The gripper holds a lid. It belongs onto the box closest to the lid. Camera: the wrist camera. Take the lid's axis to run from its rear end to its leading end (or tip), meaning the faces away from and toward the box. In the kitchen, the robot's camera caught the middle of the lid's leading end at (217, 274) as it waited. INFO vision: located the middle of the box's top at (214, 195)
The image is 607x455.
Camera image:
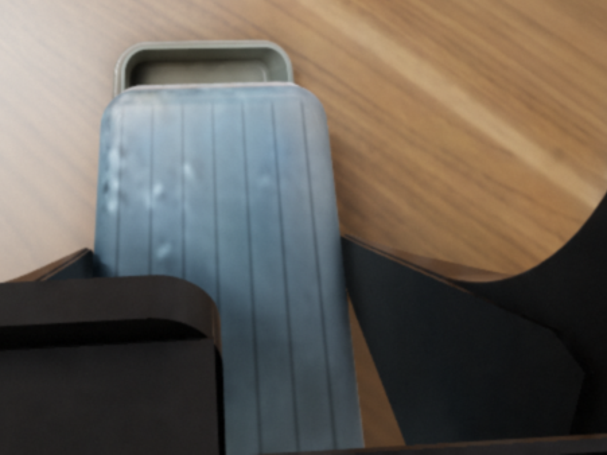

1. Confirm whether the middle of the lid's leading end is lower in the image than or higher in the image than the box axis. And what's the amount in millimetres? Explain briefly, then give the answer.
Leading end at (217, 274), box at (214, 195)
Gap along the axis ≈ 17.5 mm
Pushed straight on, it lands at (208, 260)
Its miss has a component of 65.5 px down in the image
Scale that way ≈ 3.15 px/mm
Offset = 65.5 / 3.15 = 20.8 mm
=> lower, 20.8 mm

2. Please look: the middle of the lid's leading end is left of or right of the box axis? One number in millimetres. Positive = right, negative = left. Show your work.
Leading end at (217, 274), box at (214, 195)
Gap along the axis ≈ 17.5 mm
Pushed straight on, it lands at (208, 260)
Its miss has a component of 5.8 px left
Scale that way ≈ 2.64 px/mm
Offset = 5.8 / 2.64 = 2.2 mm
=> -2.2

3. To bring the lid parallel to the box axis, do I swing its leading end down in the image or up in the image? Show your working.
Leading end at (217, 274)
20 mm back along its center line: (219, 298)
If it were straight, that would be at (229, 293)
The difference has a component of 5.6 px down in the image
At about 4.33 px/mm, that's 5.6 / 4.33 = 1.3 mm
Its rear end leans asin(1.3 / 20) = 4° that way, so its leading end points up in the image
=> down

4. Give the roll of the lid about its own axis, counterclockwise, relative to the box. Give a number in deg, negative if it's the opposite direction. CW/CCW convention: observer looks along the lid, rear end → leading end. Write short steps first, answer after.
Across its leading end, its midline runs from (98, 277) to (335, 270)
Matched to the box, that would run from (98, 279) to (335, 268)
So it's rolled about 1° clockwise
=> -1

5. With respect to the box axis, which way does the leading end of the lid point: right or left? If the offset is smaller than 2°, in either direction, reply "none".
right
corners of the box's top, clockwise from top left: (121, 45), (288, 42), (328, 379), (109, 410)
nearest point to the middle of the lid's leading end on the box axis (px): (222, 200)
